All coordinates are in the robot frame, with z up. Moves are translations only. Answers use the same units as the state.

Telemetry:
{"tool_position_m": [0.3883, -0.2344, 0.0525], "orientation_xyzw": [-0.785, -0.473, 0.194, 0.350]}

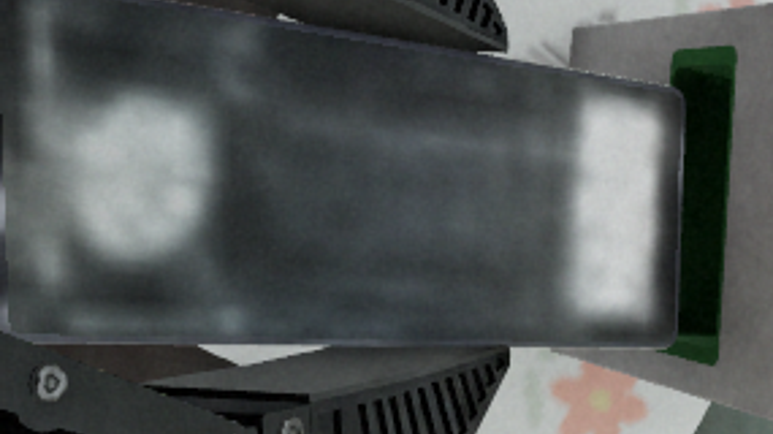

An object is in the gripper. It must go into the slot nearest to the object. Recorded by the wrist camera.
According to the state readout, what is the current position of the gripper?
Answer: [0.3883, -0.2344, 0.0525]
